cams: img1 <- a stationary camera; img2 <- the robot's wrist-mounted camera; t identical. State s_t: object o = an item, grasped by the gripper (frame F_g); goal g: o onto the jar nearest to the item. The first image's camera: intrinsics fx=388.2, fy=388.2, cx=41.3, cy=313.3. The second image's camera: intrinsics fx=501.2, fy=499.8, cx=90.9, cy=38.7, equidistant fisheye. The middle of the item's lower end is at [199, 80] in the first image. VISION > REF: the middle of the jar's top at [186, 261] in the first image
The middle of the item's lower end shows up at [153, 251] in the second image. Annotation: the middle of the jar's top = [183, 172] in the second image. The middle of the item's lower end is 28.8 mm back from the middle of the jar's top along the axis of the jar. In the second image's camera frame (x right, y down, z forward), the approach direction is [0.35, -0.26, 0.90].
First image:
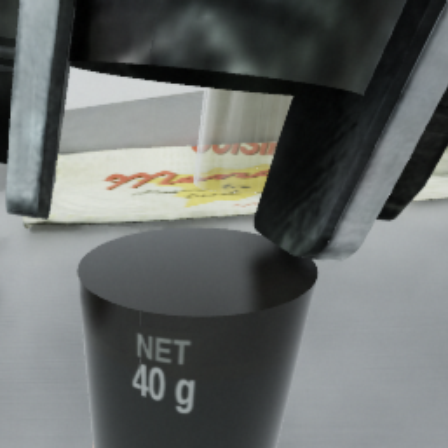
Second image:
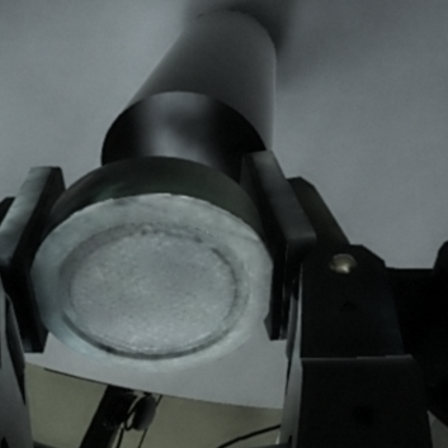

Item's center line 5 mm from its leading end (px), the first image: [211, 39]
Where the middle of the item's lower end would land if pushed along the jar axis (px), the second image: [184, 175]

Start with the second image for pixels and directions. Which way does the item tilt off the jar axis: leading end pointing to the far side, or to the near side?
Far side

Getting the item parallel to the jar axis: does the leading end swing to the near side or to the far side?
Near side
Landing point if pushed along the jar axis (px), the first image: [188, 262]

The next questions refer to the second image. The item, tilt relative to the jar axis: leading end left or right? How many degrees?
Left, 13°

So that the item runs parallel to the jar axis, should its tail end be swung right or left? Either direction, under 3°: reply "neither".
Left
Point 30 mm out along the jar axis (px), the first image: [197, 71]
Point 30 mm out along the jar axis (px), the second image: [150, 253]
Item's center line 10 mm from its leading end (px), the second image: [152, 288]

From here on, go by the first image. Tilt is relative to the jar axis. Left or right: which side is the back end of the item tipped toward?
Right

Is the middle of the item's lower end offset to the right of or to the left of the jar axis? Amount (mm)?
0 mm

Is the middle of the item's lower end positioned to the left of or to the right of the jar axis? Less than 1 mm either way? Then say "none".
none
